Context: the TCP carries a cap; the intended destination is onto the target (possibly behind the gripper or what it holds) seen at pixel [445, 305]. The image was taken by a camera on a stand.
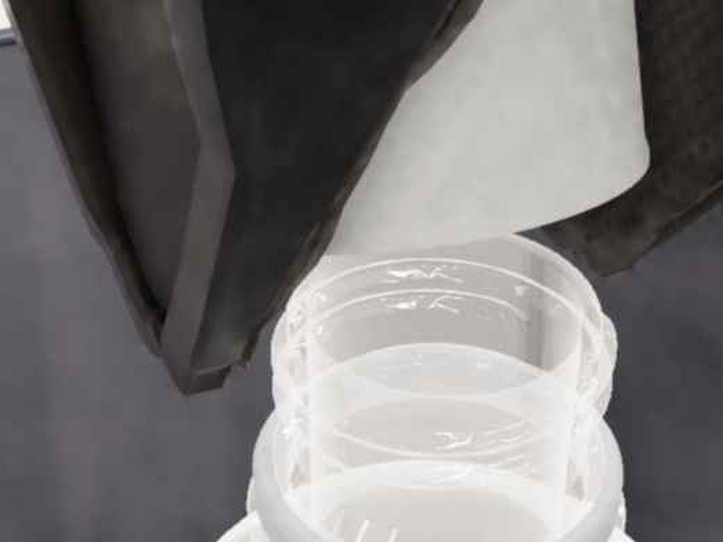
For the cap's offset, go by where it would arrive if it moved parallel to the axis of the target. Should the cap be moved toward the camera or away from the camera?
away from the camera
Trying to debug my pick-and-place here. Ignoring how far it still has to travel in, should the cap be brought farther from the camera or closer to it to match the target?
Farther
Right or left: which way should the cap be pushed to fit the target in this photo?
It should be pushed to the right.
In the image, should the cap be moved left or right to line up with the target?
Right
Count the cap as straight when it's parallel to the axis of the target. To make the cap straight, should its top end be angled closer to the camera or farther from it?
It should be angled closer to the camera.
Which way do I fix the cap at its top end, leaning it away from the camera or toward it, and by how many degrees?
Toward the camera, 17°
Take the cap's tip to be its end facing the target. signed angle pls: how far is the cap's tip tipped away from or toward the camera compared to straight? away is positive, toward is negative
-17°
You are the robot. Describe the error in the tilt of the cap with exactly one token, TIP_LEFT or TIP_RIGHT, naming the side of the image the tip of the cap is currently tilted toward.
TIP_RIGHT
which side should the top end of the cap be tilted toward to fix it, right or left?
right
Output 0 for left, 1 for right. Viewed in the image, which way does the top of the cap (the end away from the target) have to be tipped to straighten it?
1
